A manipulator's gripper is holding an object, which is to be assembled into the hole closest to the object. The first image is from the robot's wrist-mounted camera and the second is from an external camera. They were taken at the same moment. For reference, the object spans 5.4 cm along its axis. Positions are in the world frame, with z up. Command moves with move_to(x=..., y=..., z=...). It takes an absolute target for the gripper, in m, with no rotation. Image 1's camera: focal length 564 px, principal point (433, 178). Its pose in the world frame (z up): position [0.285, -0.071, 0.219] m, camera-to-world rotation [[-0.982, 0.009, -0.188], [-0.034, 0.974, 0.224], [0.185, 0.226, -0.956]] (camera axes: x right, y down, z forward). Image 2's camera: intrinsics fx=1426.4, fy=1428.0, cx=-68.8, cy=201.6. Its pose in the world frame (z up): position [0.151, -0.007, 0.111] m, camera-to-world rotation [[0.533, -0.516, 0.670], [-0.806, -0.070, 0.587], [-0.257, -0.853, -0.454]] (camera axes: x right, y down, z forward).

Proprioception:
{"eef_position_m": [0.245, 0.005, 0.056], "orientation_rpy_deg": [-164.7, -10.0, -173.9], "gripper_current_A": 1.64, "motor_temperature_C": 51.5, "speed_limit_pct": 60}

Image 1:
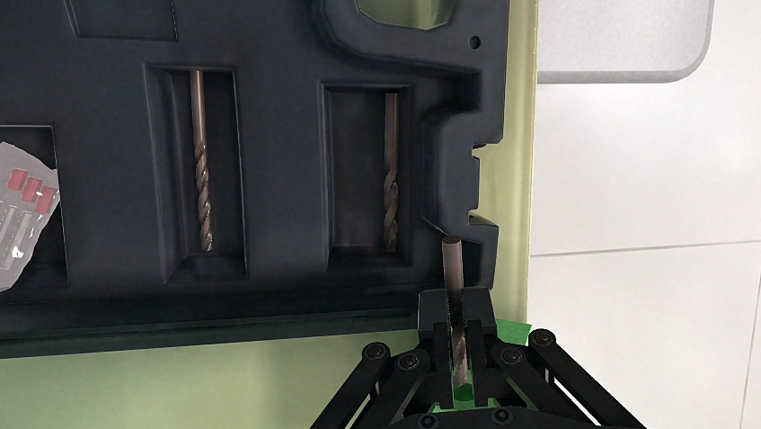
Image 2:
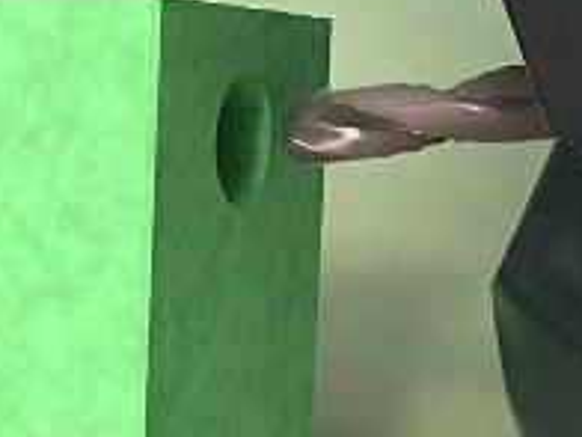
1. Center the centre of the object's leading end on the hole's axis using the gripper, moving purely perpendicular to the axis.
move_to(x=0.244, y=0.005, z=0.056)

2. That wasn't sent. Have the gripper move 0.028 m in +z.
move_to(x=0.245, y=0.005, z=0.084)
